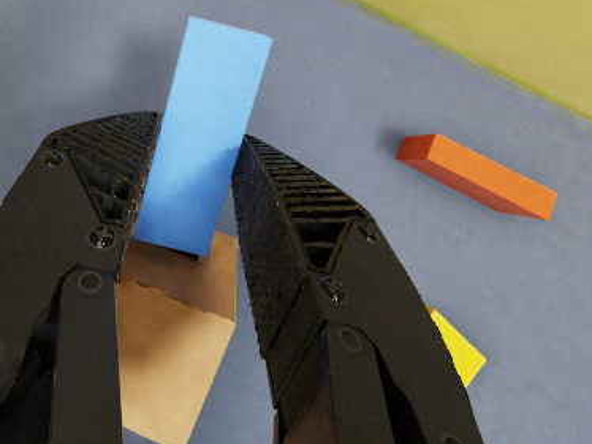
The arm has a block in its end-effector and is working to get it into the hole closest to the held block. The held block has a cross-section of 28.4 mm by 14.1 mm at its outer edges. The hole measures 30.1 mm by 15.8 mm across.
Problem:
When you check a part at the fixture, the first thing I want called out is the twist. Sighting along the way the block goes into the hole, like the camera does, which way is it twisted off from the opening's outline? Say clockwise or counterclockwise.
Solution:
counterclockwise
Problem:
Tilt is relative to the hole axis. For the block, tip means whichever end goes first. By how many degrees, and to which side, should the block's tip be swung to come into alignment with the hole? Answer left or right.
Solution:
3 degrees, left
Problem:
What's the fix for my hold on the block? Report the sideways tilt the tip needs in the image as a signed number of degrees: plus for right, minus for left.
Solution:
-3°
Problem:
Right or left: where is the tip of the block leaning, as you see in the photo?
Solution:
right
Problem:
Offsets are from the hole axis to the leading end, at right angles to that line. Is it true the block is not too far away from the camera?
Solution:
Yes
